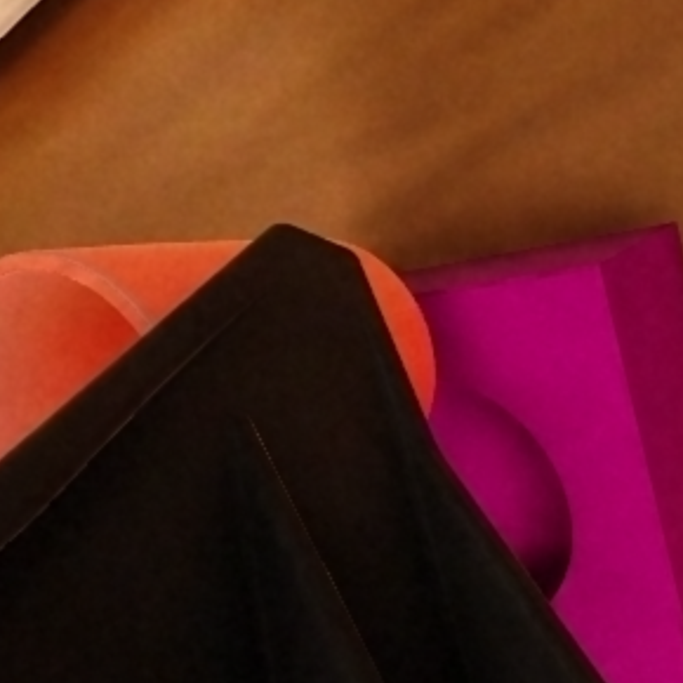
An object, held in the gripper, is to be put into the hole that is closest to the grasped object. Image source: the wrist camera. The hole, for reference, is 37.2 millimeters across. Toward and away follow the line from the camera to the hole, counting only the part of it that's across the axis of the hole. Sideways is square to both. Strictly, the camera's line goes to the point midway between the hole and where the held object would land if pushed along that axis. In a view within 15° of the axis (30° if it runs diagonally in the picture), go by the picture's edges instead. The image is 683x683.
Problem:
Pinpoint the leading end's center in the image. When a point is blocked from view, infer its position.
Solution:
(337, 354)
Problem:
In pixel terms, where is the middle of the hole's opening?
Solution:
(444, 506)
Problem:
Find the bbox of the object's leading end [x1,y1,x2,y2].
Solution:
[248, 238, 440, 466]
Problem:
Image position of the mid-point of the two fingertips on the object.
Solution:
(192, 336)
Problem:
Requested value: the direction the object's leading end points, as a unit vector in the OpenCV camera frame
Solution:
[0.64, -0.16, 0.75]
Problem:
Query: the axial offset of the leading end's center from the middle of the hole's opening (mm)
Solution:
7.0
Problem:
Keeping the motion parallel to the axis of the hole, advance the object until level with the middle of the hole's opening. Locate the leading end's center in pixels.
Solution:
(363, 341)
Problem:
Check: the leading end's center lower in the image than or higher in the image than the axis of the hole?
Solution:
Higher
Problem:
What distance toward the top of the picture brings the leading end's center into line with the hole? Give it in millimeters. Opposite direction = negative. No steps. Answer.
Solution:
-25.6
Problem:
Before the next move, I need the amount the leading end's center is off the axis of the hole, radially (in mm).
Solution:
25.8
